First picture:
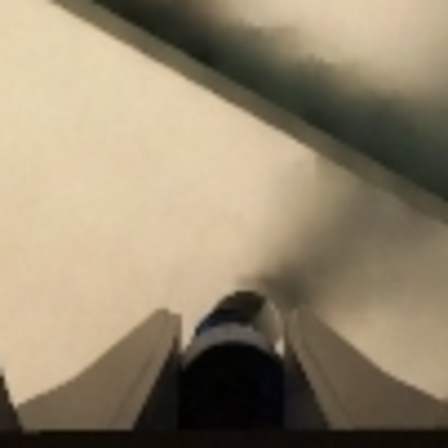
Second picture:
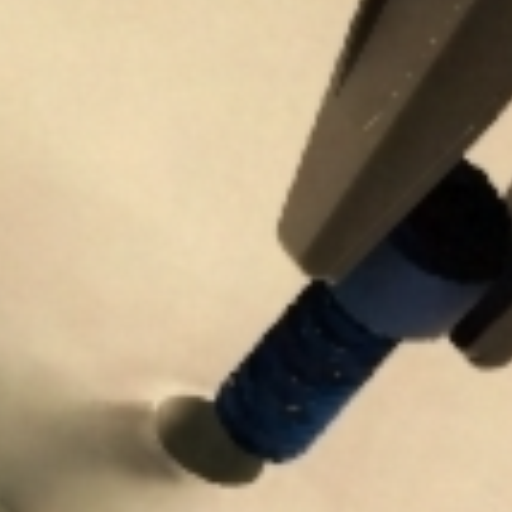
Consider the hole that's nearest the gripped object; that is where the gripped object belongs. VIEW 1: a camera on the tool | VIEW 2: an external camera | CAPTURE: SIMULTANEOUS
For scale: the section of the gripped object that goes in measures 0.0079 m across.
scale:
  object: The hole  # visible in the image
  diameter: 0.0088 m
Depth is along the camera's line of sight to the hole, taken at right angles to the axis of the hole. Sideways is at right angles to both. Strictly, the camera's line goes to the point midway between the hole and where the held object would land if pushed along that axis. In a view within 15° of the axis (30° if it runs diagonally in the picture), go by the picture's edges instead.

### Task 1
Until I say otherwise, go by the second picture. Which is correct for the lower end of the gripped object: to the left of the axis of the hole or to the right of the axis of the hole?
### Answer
Right

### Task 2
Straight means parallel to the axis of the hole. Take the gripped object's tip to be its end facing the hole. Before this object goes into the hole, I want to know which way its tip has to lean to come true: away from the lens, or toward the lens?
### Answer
Toward the lens

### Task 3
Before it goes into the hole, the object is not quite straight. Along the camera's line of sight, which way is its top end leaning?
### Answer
Toward the camera

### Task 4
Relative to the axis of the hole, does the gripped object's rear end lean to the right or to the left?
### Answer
Right

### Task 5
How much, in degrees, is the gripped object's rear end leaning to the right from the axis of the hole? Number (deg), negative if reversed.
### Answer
5
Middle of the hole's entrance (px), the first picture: [243, 330]
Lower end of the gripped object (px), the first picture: [224, 344]
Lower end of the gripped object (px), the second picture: [260, 422]
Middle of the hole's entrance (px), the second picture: [209, 439]
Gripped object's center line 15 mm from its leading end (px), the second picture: [356, 309]
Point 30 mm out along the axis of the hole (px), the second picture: [398, 157]
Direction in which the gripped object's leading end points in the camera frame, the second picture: [-0.44, 0.53, 0.73]
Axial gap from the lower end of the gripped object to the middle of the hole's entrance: 3.3 mm
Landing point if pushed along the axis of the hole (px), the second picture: [240, 452]
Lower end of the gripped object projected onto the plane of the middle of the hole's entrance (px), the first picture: [222, 332]
